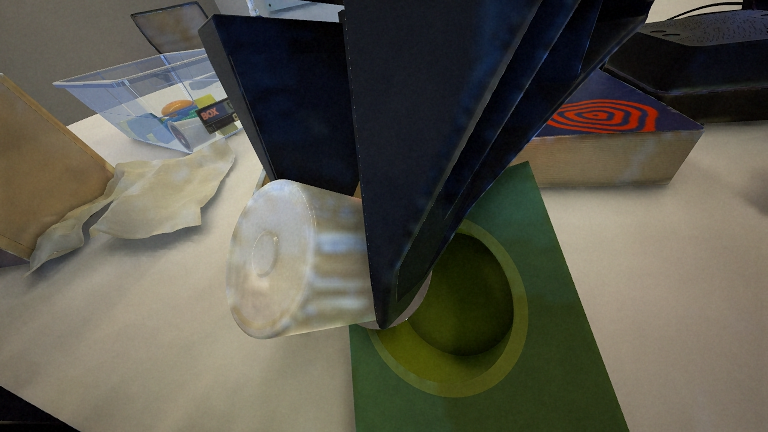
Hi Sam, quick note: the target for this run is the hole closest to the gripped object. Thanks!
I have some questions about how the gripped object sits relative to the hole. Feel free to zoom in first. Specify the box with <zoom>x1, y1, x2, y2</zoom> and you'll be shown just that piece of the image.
<zoom>260, 32, 660, 432</zoom>
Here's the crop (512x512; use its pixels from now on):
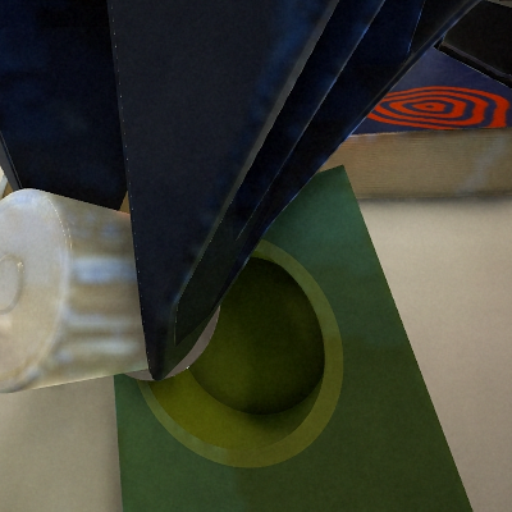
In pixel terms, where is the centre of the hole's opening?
(214, 337)
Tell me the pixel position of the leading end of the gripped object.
(143, 290)
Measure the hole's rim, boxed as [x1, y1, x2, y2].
[137, 243, 324, 449]
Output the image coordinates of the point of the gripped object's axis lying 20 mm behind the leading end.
(98, 288)
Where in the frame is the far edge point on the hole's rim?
(136, 336)
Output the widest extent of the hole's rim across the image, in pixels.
212 px
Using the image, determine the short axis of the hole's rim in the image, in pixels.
181 px
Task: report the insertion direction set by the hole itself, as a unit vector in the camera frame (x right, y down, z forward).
[0.52, 0.20, 0.83]
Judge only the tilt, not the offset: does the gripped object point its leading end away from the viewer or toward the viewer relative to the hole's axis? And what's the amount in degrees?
Toward, 1°
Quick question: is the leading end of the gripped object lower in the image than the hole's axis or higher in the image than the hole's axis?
Higher
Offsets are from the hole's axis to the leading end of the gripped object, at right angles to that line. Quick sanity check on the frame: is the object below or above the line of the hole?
Above
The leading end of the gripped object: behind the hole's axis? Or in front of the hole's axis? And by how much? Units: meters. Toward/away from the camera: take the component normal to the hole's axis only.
Behind, 0.0211 m
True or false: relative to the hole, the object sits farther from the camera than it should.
True
